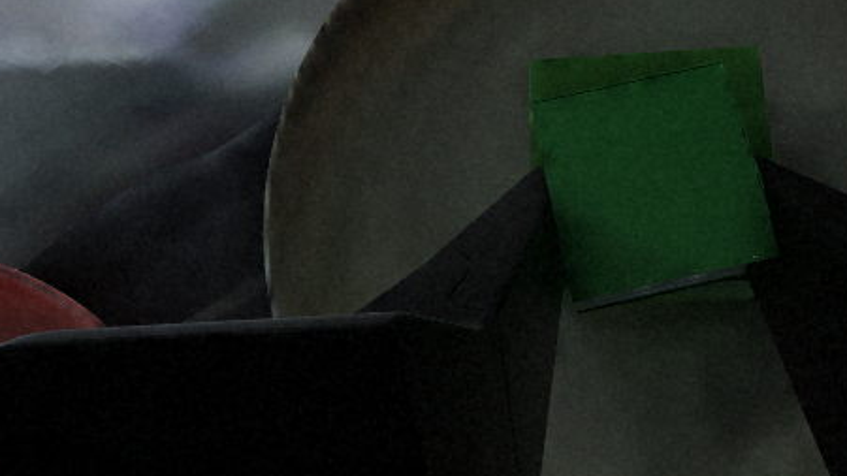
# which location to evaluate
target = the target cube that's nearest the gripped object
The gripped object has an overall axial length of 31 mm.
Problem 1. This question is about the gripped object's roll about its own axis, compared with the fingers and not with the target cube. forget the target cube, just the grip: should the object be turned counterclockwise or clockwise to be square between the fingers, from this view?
clockwise
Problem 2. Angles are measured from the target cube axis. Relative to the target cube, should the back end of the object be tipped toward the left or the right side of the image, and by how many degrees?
Toward the left side, 4 degrees
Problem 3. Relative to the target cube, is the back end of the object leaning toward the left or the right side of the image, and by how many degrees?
Toward the right side, 4 degrees
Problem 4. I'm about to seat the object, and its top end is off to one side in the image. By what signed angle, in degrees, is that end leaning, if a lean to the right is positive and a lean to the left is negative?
4°
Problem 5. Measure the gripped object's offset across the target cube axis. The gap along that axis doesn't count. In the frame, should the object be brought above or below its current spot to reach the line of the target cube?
Above
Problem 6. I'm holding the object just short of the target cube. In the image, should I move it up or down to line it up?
up
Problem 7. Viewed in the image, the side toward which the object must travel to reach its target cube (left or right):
Right
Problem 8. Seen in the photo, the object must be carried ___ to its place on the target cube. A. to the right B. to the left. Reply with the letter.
A
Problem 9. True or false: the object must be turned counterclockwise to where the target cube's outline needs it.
False
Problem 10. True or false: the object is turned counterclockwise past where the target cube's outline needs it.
True
